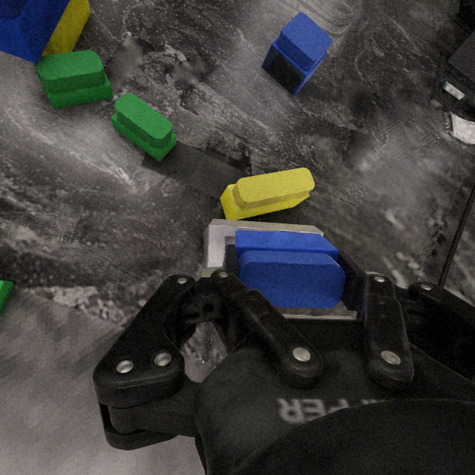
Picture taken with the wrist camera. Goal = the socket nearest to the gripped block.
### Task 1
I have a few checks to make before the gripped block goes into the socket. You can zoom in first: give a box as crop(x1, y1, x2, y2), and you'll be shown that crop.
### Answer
crop(180, 160, 390, 370)
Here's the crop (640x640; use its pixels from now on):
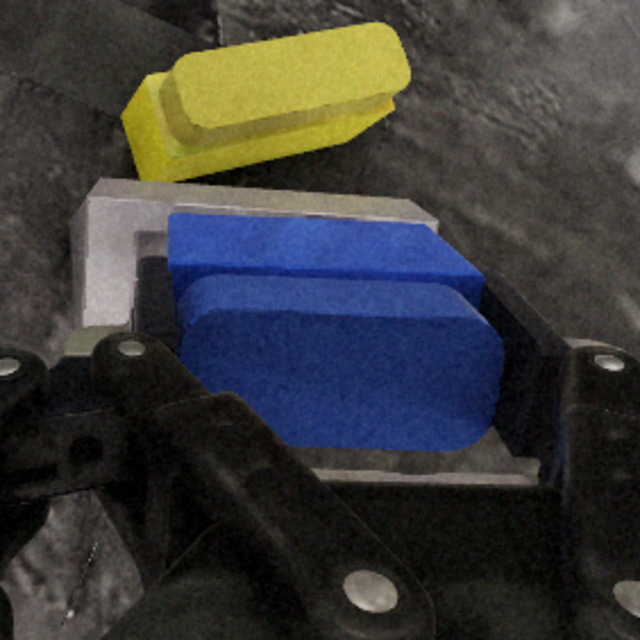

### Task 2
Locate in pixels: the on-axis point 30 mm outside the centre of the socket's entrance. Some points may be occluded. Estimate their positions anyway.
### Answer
(256, 335)

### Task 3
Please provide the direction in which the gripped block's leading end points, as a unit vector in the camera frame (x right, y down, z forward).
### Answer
[-0.01, -0.28, 0.96]

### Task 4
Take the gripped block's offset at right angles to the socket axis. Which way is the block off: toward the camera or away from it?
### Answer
Toward the camera, 7.8 mm.

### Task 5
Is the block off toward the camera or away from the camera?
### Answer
toward the camera

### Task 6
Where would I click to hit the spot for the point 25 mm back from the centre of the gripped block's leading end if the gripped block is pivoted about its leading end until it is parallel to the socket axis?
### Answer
(306, 310)

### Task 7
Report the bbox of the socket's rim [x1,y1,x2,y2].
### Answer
[127, 229, 375, 363]

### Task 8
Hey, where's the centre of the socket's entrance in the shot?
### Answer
(248, 297)

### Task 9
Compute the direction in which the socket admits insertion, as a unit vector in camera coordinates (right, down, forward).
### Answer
[0.03, -0.23, 0.97]

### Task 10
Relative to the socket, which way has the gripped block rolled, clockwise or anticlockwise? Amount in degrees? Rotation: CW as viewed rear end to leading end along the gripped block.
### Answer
1.1 deg anticlockwise

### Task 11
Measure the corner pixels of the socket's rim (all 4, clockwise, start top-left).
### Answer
(133, 229), (375, 246), (360, 363), (127, 346)

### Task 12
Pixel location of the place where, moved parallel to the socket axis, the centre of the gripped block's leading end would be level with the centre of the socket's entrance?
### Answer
(284, 258)

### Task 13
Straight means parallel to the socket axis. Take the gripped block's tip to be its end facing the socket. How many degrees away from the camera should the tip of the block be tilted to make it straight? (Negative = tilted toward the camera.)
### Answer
3.9°

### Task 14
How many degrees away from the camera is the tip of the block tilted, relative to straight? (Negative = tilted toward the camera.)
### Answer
-3.9°
